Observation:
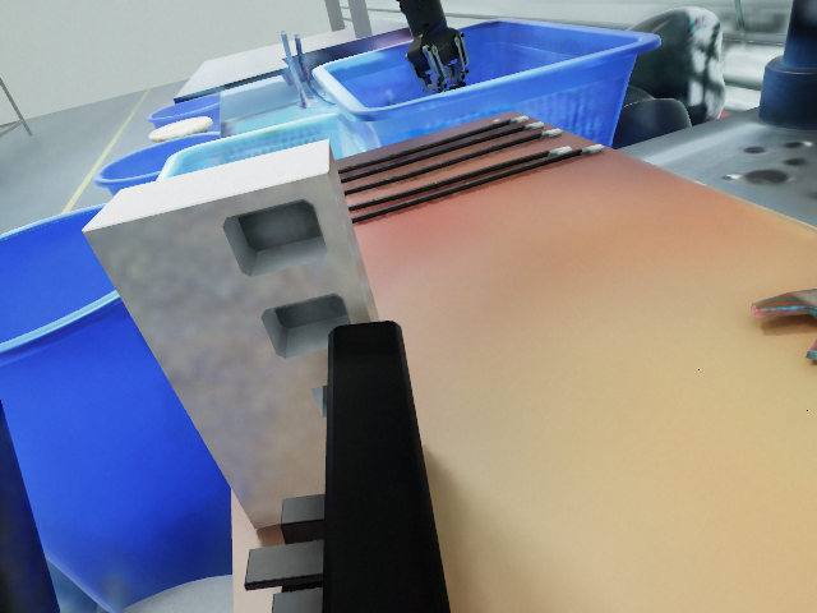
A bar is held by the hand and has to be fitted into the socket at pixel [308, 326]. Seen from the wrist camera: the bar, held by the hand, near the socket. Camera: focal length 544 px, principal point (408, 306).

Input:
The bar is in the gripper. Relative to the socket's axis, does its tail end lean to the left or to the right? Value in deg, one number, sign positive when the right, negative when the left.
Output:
-0.7
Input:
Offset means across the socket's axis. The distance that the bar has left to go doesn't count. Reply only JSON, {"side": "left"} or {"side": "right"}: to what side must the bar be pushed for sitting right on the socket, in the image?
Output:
{"side": "left"}
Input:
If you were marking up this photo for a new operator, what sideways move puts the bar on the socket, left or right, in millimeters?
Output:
Left, 13.1 mm
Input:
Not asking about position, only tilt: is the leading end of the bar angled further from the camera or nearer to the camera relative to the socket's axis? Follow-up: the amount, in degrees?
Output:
1.4° nearer
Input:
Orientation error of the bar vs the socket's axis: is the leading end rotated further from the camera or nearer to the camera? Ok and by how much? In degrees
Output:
1.4° nearer
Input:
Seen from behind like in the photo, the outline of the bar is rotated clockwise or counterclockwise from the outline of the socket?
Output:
clockwise
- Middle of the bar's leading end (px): (366, 339)
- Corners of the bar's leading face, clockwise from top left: (329, 323), (398, 316), (400, 355), (335, 362)
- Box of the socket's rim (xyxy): [258, 291, 356, 360]
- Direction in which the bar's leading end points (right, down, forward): [-0.11, -0.54, 0.84]
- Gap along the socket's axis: 6.7 mm
